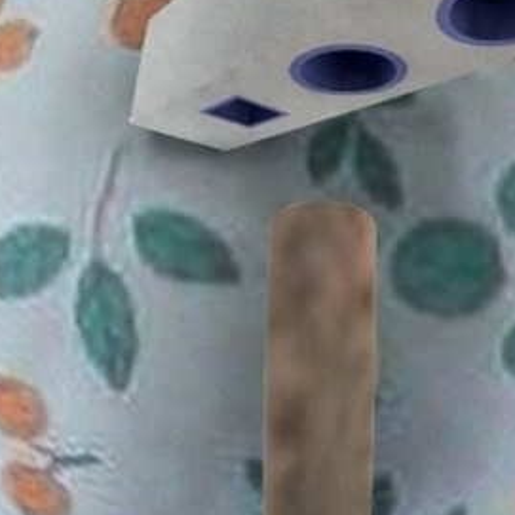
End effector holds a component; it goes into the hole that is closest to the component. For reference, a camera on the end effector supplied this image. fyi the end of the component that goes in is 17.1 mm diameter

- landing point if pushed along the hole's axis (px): (325, 64)
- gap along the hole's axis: 24.9 mm
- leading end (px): (323, 201)

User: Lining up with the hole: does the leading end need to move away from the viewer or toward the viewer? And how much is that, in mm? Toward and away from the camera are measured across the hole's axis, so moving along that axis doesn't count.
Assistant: 3.3 mm away
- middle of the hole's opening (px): (348, 72)
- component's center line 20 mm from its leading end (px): (321, 324)

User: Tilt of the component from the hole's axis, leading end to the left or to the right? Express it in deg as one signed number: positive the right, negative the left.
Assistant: 0
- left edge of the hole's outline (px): (300, 72)

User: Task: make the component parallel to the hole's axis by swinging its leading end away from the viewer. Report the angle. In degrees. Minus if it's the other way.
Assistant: 0
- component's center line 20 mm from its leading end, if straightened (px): (321, 324)
